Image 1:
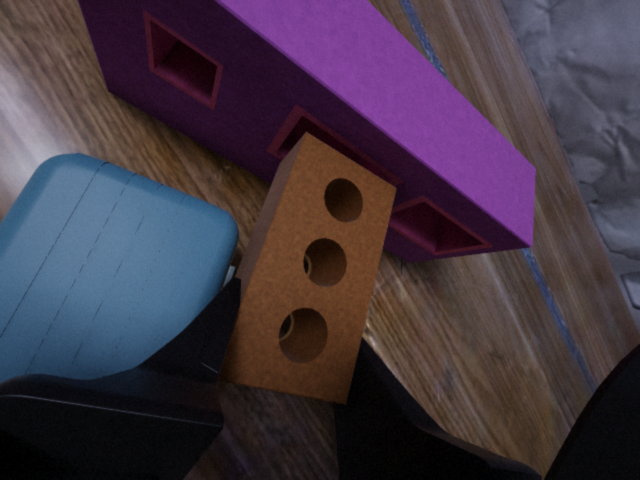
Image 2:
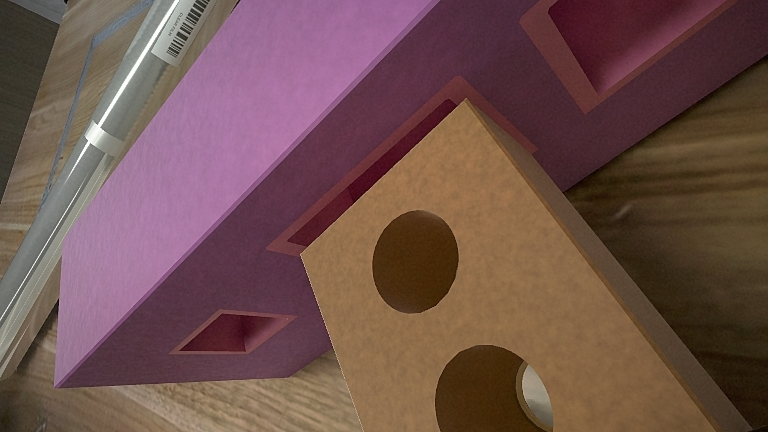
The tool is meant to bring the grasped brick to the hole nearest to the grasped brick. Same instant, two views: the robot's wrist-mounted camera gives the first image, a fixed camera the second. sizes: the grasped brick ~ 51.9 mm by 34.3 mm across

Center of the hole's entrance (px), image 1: (331, 165)
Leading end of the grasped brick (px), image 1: (336, 175)
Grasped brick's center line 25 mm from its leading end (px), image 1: (322, 218)
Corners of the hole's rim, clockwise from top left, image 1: (302, 115), (392, 179), (352, 200), (275, 152)
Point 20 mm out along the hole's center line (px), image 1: (319, 197)
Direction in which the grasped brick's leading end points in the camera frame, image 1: [0.28, -0.91, 0.29]
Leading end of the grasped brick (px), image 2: (417, 202)
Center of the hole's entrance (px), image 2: (404, 198)
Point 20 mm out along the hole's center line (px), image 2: (434, 264)
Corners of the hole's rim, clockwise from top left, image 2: (285, 241), (448, 97), (518, 156), (375, 263)
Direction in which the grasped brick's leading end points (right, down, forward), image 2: [-0.39, -0.76, 0.52]
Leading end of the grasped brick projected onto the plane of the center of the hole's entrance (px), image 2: (410, 187)
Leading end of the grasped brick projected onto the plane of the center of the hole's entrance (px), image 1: (339, 167)
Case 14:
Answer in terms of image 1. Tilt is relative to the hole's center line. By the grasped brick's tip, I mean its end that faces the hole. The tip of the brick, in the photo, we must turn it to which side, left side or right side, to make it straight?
right
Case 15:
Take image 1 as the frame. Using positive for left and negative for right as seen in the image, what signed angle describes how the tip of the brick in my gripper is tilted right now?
2°
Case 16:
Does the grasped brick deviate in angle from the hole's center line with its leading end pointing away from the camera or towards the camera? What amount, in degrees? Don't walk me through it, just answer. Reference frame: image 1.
3 degrees towards
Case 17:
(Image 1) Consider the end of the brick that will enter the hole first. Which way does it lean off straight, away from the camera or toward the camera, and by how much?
Toward the camera, 3°
